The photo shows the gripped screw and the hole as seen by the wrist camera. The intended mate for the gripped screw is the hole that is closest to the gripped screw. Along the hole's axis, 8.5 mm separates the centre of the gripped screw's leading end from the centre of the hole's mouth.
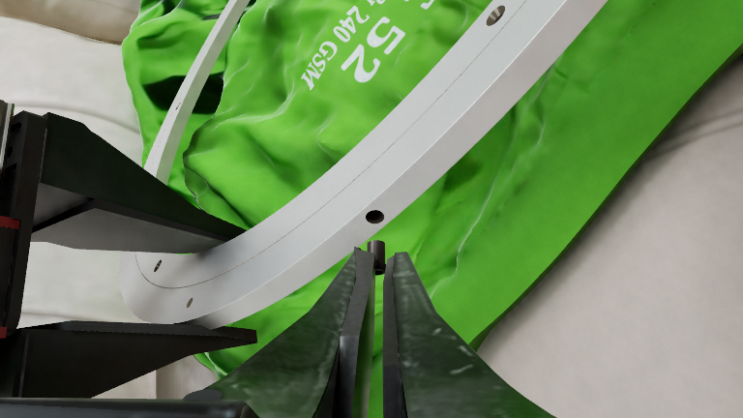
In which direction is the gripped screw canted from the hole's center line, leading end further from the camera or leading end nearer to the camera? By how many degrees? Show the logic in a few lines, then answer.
If it were straight, the gripped screw would be seen about 45° from end-on
It's seen about 67° from end-on
Its rear end leans 67 - 45 = 22° further from the camera, so its leading end points nearer to the camera
Answer: nearer, 22°
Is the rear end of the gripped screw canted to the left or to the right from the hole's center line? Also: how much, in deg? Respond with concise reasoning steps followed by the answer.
Leading end at (375, 243)
10 mm back along its center line: (376, 284)
If it were straight, that would be at (377, 275)
The difference has a component of 0.8 px to the left
At about 4.51 px/mm, that's 0.8 / 4.51 = 0.2 mm
Its rear end leans asin(0.2 / 10) = 1° that way, so its leading end points to the right
Answer: left, 1°
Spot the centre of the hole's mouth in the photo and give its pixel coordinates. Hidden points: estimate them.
(375, 217)
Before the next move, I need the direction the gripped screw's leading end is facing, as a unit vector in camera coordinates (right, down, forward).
[-0.01, -0.90, 0.44]
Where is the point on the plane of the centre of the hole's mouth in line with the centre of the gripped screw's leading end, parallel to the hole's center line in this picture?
(375, 218)
